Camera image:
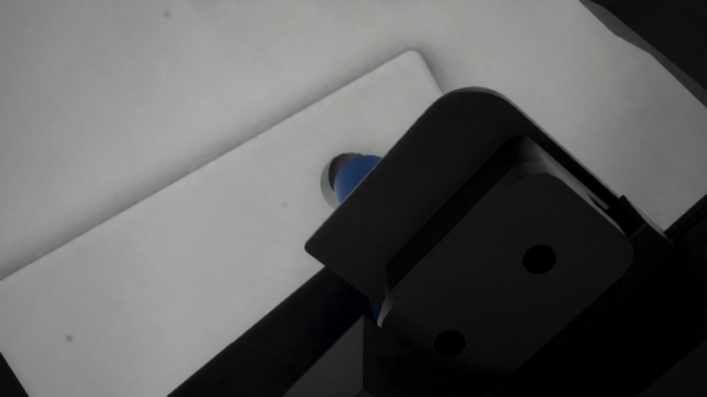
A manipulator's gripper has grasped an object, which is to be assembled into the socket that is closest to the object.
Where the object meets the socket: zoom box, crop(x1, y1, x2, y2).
crop(290, 100, 460, 270)
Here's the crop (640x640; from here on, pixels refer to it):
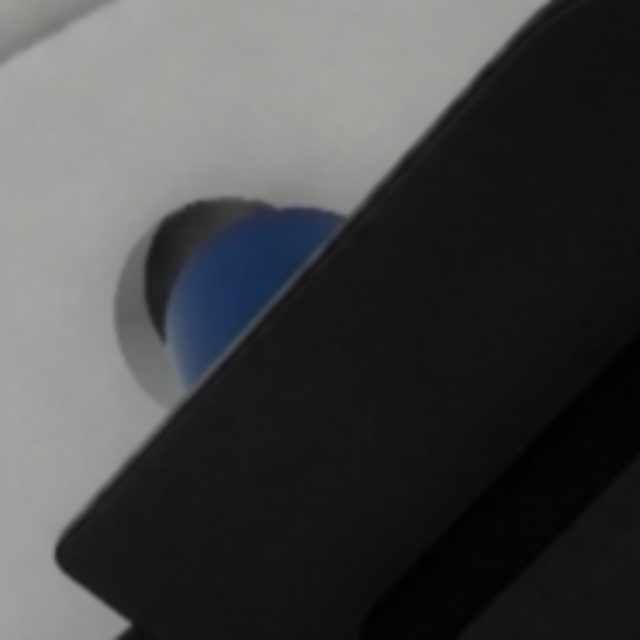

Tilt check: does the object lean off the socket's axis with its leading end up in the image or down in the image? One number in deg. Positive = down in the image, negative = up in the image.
-20

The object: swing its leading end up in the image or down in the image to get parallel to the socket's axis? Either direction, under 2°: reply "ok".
Down

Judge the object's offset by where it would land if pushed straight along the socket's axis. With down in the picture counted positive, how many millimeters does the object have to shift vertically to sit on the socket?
2.7 mm

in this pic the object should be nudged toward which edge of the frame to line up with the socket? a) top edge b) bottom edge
b

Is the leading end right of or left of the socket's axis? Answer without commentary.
Right

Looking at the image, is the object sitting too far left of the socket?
No

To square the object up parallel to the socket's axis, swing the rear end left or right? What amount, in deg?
17° left

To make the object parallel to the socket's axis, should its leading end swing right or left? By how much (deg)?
17° right

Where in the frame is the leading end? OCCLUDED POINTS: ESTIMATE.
[283, 310]

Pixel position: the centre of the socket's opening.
[232, 315]

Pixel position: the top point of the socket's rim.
[232, 197]

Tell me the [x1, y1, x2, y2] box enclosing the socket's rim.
[116, 200, 348, 428]

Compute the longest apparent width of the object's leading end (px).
243

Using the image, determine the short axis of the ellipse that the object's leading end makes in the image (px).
203

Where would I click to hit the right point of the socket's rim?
[350, 317]

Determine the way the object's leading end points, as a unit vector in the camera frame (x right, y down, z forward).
[-0.19, -0.51, 0.84]

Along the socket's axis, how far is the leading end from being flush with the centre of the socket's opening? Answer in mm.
Unclear from nearly end-on: probably 6 to 27 mm. A side view would help.

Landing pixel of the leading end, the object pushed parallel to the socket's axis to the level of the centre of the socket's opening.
[299, 280]

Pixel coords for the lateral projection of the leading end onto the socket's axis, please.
[211, 348]
